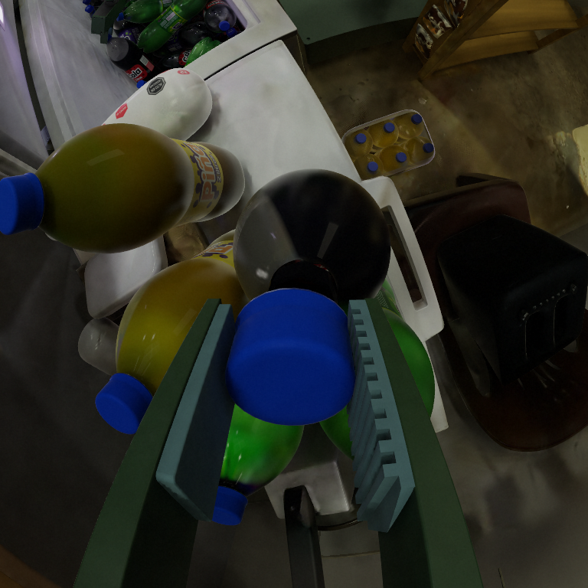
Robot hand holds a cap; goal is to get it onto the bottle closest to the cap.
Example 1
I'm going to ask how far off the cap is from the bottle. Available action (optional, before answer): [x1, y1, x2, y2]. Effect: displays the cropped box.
[180, 200, 410, 430]
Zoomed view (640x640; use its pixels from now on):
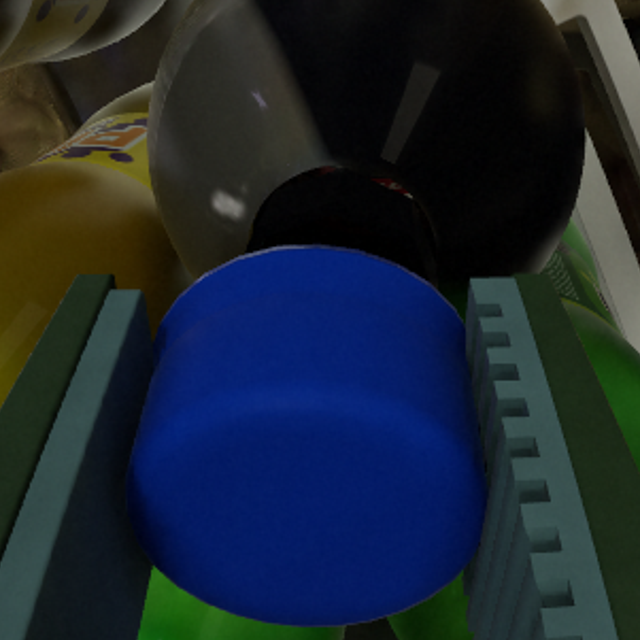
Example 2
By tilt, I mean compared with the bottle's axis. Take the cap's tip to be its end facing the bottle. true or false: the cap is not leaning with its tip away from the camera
true
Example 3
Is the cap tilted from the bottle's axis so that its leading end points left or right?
left
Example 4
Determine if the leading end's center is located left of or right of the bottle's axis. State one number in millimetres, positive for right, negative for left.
-0.1
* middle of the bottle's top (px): (331, 304)
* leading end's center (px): (313, 387)
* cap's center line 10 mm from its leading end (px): (309, 461)
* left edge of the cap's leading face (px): (149, 361)
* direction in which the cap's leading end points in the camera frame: [0.03, -0.52, 0.85]
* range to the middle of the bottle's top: 9.5 cm
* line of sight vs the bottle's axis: 25°
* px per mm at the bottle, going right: 8.6
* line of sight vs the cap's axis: 40°
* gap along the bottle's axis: 19.1 mm
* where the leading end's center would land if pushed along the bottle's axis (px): (330, 304)
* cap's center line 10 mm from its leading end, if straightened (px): (300, 445)
